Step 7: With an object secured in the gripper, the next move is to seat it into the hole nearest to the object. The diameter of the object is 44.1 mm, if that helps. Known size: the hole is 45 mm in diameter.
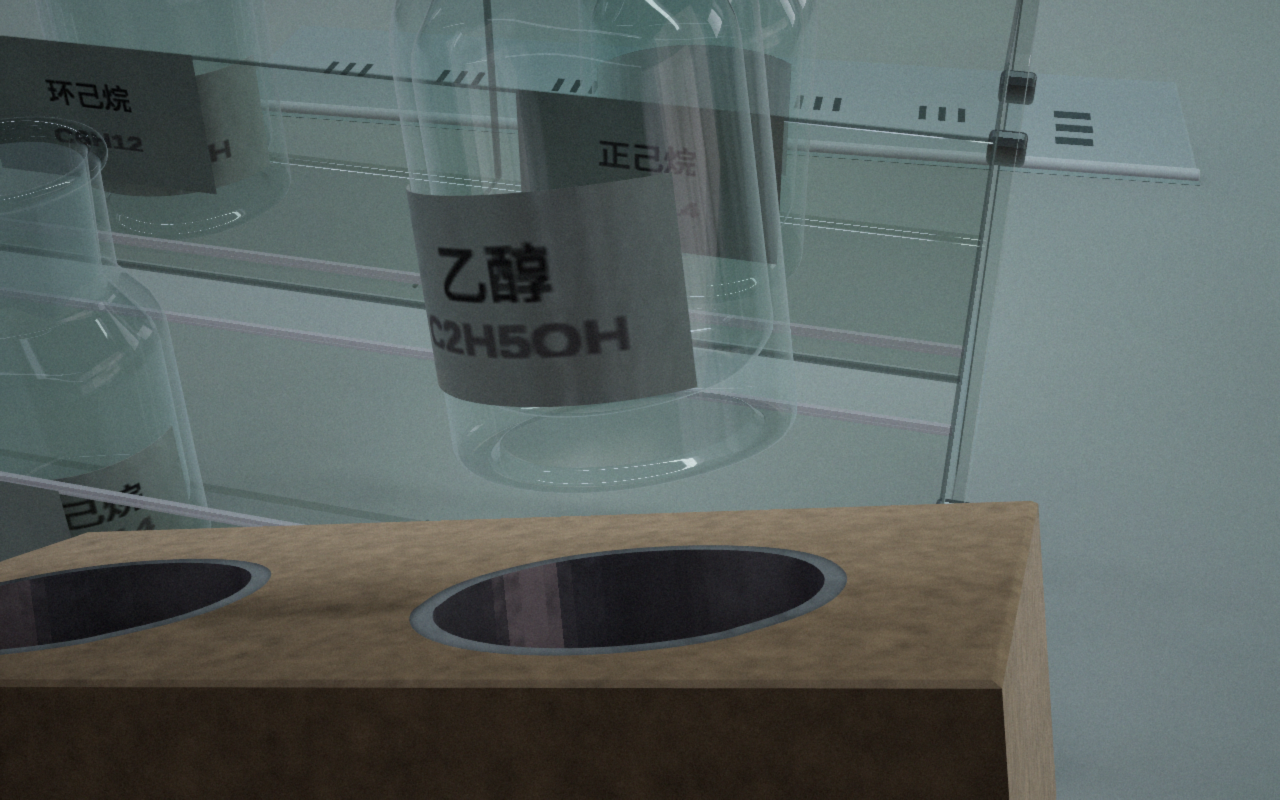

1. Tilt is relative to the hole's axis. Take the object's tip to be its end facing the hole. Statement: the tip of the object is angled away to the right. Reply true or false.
true
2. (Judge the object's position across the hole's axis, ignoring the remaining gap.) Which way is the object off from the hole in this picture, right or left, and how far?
Right, 1 mm
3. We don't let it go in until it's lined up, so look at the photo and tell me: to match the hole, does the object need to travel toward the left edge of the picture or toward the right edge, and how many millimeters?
Toward the left edge, 1 mm
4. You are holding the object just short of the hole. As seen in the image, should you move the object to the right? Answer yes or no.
No
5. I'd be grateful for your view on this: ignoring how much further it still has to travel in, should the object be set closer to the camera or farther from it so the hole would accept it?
closer
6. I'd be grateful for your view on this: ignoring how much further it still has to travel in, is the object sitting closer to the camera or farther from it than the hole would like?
farther
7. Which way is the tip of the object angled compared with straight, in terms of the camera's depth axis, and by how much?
Away from the camera, 9°
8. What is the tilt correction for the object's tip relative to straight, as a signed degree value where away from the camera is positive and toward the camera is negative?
-9°
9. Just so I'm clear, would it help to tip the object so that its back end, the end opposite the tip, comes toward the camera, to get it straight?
No
